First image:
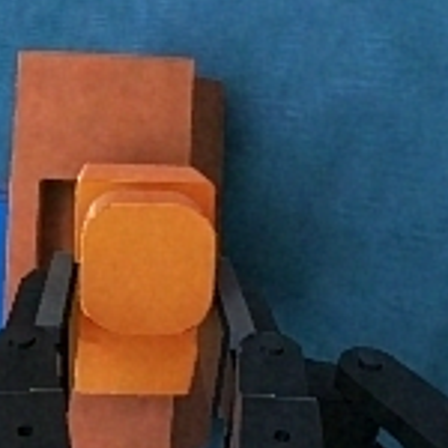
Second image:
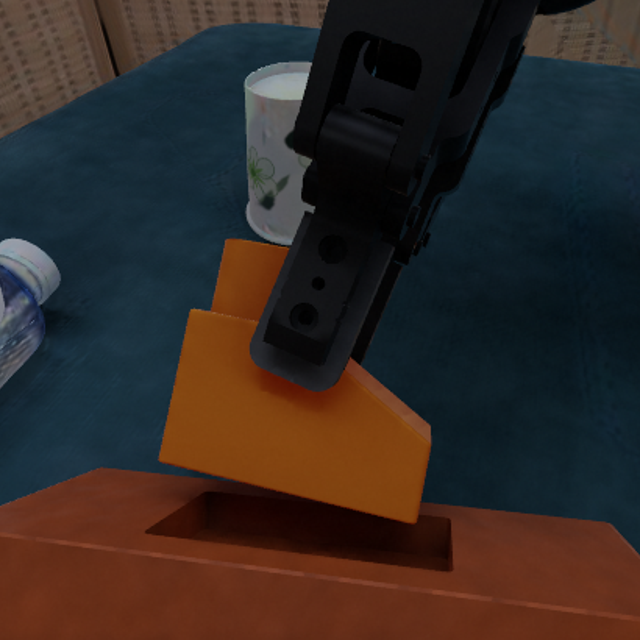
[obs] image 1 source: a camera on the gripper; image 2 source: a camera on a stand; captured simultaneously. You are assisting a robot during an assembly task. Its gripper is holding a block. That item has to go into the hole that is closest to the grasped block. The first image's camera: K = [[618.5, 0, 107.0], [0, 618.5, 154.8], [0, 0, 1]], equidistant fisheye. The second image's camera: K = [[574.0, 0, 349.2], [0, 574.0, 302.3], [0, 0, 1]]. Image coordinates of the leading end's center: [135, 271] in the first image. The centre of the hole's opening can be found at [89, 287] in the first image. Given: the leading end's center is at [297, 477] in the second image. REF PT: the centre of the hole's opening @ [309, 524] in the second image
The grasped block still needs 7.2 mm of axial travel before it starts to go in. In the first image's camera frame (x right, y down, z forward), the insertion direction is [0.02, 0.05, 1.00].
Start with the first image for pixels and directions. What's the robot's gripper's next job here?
Swing the block's back end 7.6 degrees up in the image, pivoting on its leading end. Move the block 14.0 mm left and 6.2 mm down in the image. Then push it straight in.
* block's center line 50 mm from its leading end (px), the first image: [143, 331]
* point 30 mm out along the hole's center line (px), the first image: [83, 306]
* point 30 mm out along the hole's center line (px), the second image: [317, 397]
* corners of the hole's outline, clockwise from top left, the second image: [141, 533], [206, 490], [450, 518], [453, 572]
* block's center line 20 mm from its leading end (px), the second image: [312, 401]
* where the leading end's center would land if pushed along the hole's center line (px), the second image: [295, 504]
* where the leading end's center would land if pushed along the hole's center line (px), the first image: [134, 268]
